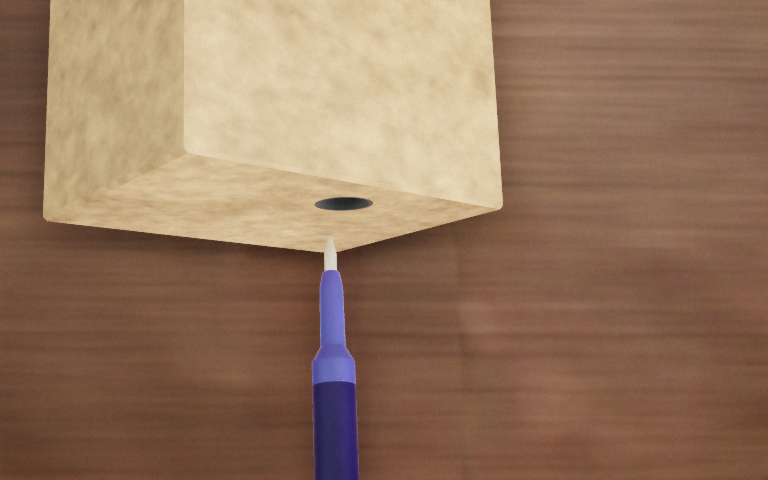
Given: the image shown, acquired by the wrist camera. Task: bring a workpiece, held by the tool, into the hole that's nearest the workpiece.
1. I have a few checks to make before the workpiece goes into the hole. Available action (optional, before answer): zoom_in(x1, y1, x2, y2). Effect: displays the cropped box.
zoom_in(130, 100, 440, 410)
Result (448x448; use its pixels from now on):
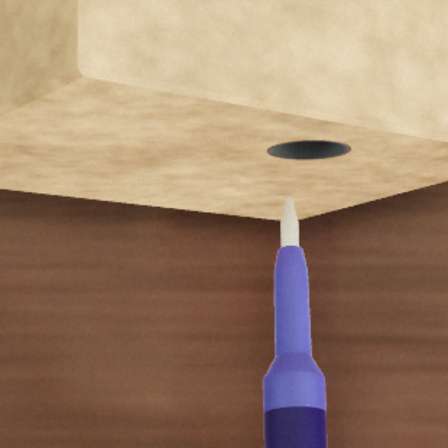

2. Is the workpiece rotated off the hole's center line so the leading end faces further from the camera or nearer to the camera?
Further

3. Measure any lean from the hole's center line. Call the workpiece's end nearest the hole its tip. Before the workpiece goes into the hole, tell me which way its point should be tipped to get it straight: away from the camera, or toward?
Toward

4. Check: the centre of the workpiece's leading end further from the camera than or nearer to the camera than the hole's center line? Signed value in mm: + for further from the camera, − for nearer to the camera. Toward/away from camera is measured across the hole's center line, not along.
-2.7

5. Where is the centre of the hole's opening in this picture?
[309, 150]

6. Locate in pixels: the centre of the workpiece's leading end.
[288, 197]

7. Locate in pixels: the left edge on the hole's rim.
[270, 151]

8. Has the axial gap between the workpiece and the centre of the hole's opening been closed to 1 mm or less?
No

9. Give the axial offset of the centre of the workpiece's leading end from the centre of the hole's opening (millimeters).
5.0 mm

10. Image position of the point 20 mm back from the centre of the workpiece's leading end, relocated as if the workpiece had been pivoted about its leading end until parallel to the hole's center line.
[294, 419]

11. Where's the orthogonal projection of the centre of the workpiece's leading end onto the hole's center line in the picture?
[310, 202]

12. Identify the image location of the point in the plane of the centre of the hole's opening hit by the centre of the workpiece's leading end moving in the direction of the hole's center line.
[287, 144]
